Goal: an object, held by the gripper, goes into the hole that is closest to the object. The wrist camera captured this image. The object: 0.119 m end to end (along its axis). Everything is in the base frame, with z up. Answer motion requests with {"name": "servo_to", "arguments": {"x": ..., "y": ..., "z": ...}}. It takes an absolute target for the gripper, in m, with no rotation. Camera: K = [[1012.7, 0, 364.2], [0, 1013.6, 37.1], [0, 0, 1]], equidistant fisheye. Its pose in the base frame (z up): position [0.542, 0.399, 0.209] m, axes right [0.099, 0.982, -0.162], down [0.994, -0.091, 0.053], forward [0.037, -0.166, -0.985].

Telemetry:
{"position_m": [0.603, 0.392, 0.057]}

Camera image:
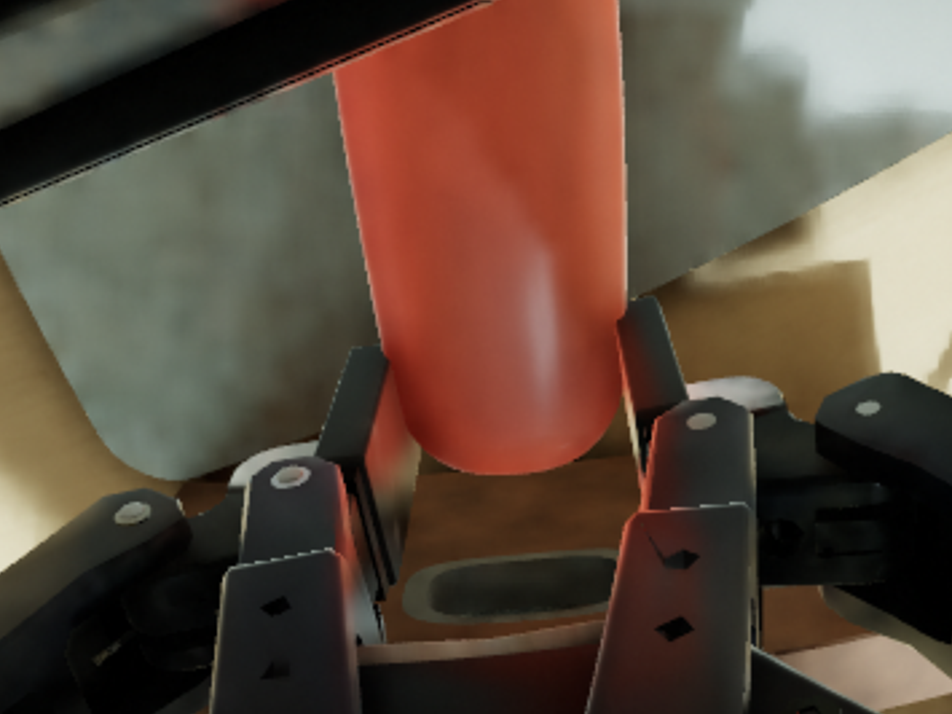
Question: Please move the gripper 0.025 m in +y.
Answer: {"name": "servo_to", "arguments": {"x": 0.603, "y": 0.417, "z": 0.057}}

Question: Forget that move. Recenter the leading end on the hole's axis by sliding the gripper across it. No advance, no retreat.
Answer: {"name": "servo_to", "arguments": {"x": 0.603, "y": 0.391, "z": 0.049}}
